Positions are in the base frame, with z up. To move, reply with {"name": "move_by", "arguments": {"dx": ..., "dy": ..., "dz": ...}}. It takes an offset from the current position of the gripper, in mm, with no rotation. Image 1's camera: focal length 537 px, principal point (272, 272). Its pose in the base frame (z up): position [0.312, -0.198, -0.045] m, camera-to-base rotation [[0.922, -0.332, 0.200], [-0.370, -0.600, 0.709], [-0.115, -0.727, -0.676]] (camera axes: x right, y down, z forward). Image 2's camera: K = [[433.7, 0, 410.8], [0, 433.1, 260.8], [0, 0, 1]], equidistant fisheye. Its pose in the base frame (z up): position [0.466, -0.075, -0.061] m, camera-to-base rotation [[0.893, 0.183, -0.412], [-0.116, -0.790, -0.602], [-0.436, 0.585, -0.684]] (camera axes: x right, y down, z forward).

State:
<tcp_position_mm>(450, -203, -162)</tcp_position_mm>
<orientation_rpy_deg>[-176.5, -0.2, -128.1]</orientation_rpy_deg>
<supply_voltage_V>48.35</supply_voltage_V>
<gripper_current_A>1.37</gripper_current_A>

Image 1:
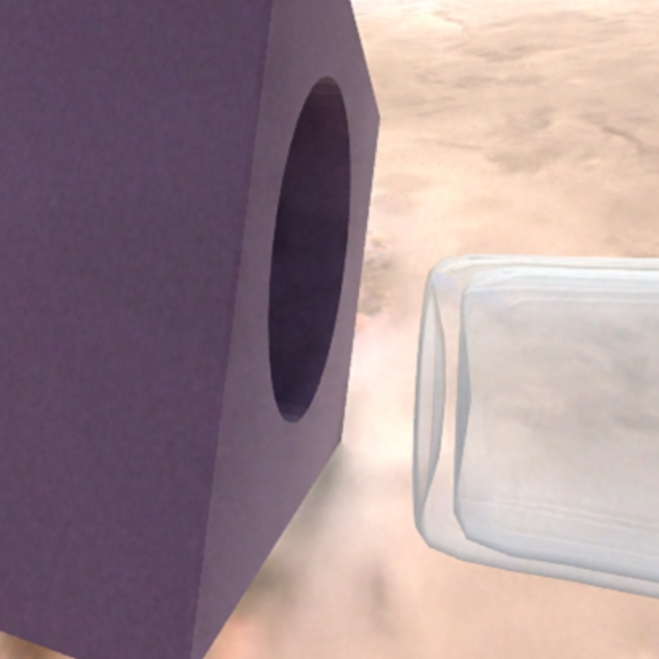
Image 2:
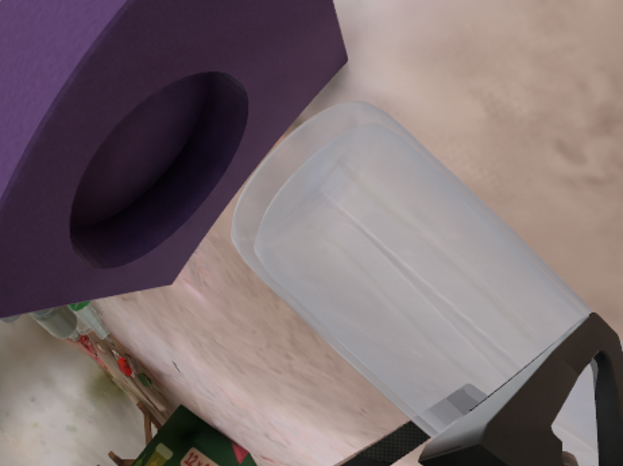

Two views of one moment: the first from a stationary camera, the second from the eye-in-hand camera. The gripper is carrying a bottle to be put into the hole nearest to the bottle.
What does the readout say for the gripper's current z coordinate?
-162
